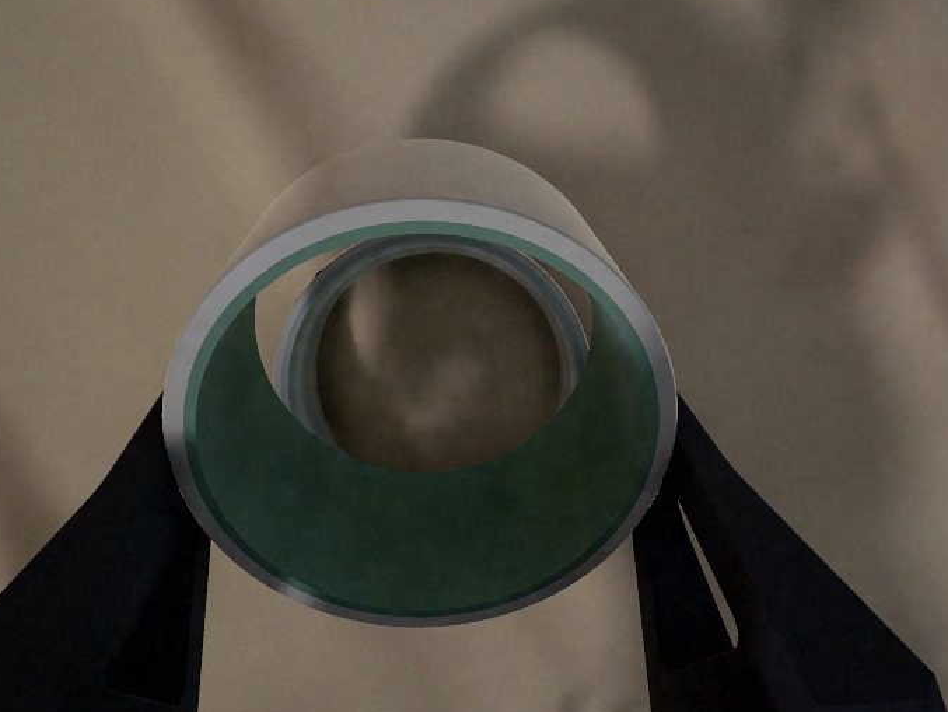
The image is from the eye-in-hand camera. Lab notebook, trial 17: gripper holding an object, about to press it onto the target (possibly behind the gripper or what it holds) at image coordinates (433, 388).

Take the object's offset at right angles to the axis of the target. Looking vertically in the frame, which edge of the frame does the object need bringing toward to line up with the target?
The bottom edge
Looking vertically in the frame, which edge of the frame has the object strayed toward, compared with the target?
The top edge
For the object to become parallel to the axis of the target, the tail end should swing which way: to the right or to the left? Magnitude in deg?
left, 4°
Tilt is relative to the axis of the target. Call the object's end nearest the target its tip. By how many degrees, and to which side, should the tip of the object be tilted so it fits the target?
4° to the right
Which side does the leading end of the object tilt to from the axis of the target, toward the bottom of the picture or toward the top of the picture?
up
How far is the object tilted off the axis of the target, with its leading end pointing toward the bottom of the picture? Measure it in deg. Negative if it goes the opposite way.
-23
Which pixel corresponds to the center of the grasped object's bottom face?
[427, 337]
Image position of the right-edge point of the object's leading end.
[613, 332]
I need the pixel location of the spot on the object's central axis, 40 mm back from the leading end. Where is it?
[429, 433]
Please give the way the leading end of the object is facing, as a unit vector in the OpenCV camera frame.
[-0.09, -0.50, 0.86]
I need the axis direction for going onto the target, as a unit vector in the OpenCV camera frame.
[-0.03, -0.12, 0.99]
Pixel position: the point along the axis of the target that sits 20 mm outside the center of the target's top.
[428, 398]
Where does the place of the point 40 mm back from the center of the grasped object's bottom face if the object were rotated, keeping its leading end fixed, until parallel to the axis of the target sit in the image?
[412, 346]
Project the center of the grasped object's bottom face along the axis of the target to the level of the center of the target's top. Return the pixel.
[433, 333]
